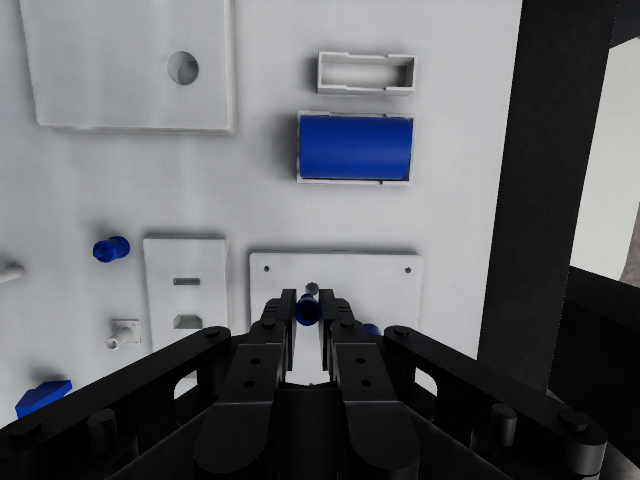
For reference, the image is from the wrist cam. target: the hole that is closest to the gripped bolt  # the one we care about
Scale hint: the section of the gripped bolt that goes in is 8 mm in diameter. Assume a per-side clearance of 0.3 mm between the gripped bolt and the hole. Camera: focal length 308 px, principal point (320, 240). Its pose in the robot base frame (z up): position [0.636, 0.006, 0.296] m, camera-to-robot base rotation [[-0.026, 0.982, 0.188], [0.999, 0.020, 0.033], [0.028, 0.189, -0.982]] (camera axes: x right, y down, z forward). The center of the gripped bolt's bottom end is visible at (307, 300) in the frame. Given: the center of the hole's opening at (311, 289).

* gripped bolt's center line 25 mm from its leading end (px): (307, 311)
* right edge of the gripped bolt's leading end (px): (314, 300)
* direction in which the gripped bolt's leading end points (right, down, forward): [-0.05, -0.02, 1.00]
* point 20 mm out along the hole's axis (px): (311, 301)
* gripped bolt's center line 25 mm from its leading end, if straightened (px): (306, 319)
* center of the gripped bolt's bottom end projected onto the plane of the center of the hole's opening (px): (307, 286)
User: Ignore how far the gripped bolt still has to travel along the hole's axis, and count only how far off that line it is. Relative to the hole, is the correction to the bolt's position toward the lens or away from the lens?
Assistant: Away from the lens
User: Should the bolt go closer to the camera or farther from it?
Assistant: Farther
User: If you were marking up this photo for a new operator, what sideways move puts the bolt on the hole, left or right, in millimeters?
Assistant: Right, 2.8 mm
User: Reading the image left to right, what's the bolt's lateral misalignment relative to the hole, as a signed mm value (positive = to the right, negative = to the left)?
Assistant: -2.8 mm
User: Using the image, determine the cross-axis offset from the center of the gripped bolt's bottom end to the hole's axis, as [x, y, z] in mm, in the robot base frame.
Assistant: [1.6, 2.8, 0.0]
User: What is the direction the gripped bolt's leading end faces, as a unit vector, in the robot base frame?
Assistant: [0.17, -0.02, -0.99]
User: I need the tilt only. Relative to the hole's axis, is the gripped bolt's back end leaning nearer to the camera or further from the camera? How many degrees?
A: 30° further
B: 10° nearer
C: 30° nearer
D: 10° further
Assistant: B
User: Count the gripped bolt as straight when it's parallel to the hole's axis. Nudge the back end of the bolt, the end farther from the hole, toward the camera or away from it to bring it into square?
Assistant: Away from it
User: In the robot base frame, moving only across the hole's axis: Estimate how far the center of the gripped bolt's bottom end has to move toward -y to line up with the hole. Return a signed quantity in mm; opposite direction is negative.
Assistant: -2.8
